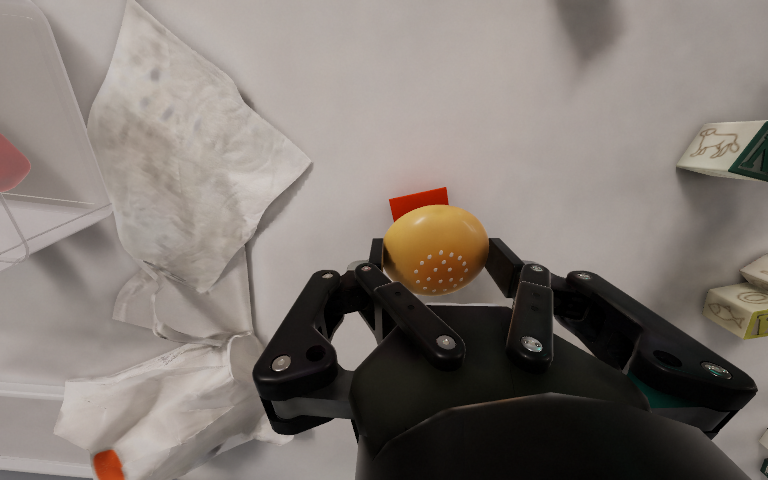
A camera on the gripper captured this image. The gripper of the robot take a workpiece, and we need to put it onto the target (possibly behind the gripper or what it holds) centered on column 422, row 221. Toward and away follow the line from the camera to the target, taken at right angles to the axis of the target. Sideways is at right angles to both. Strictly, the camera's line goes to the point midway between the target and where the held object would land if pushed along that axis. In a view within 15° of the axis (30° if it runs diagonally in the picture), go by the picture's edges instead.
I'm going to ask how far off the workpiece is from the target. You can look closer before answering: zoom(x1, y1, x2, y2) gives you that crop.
zoom(320, 150, 530, 360)
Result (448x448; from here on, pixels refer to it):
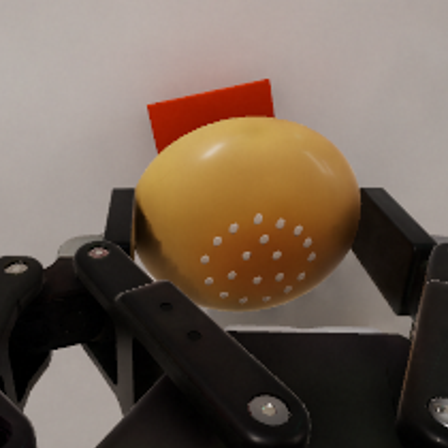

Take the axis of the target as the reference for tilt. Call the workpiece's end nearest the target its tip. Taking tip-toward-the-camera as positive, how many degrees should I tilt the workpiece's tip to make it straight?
-11 degrees

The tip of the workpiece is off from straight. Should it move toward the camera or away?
away

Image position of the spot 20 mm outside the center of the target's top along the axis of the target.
(224, 174)

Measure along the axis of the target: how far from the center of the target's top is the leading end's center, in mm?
8.1 mm

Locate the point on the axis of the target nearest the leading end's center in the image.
(220, 160)

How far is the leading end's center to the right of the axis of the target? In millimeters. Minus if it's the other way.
0.8

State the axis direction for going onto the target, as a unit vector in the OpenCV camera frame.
[0.05, -0.39, 0.92]

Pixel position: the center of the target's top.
(218, 152)

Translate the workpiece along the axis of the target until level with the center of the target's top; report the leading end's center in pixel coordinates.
(238, 208)

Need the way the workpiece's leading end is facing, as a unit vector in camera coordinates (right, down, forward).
[0.01, -0.56, 0.83]

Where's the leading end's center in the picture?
(241, 218)

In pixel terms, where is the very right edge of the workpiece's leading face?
(357, 186)

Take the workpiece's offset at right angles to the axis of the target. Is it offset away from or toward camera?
Away
